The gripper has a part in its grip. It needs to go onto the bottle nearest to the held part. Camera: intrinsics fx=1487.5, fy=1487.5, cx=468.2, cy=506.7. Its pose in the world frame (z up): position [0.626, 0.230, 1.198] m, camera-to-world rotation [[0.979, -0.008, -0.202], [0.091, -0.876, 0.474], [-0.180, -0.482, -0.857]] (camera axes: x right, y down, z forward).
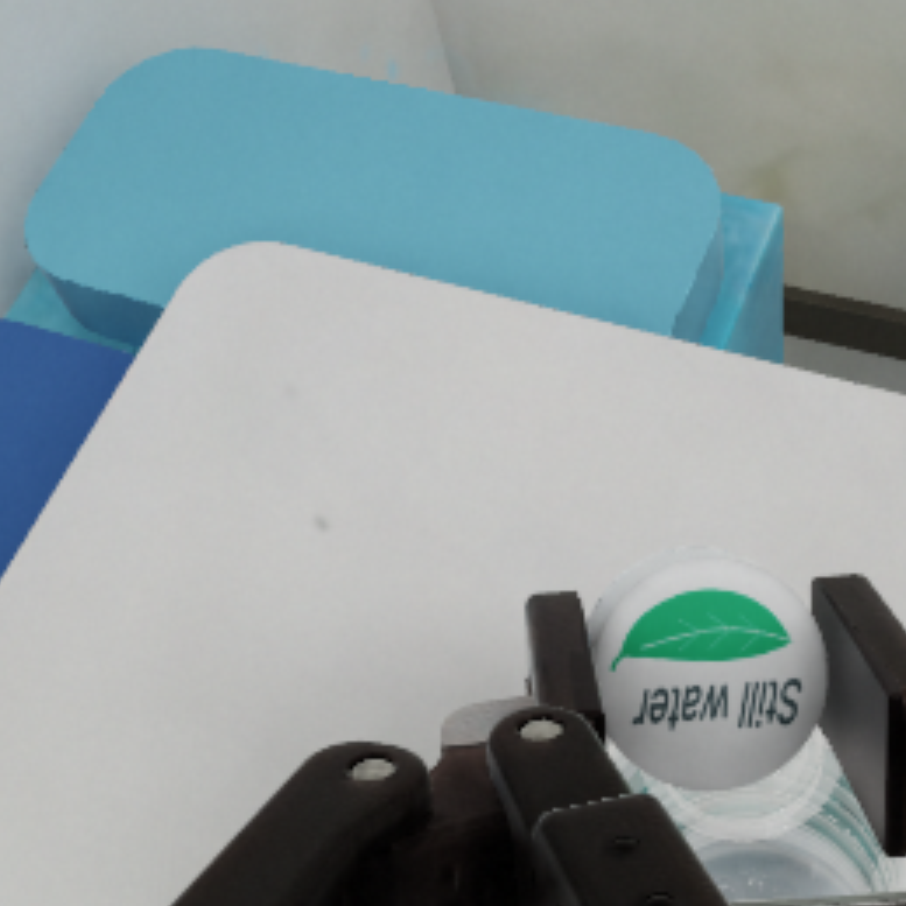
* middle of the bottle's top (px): [735, 698]
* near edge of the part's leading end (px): [696, 775]
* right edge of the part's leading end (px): [808, 649]
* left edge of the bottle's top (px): [647, 705]
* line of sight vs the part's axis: 10.6°
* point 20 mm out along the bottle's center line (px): [731, 643]
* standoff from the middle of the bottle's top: 10 mm
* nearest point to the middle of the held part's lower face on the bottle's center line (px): [733, 672]
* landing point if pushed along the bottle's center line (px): [697, 687]
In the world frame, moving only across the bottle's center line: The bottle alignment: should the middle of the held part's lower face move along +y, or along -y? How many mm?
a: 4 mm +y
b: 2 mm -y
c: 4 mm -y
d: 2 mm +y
b
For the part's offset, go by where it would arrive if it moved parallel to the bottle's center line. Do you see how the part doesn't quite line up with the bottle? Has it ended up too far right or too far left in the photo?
It's ended up too far left.
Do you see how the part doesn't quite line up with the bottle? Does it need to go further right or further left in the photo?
It needs to go further right.
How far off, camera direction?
2 mm too far from the camera.
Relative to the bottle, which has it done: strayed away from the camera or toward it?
away
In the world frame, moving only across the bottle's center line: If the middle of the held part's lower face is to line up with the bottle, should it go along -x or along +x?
+x
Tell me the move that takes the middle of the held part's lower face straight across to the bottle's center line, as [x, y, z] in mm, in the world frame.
[5.5, -1.7, 0.0]
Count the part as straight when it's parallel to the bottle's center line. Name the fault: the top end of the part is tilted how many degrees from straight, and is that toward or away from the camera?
30.9 degrees toward the camera
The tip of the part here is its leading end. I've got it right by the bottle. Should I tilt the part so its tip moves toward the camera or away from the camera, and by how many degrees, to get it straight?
Tip toward the camera, 30.9°
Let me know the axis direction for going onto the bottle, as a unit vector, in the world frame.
[0.00, 0.00, -1.00]
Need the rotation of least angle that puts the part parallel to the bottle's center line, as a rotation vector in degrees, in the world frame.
[-30, -12, 0]
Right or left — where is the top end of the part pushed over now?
It is pushed over to the right.
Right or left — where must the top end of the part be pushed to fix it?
It must be pushed to the left.
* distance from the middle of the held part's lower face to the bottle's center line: 6 mm
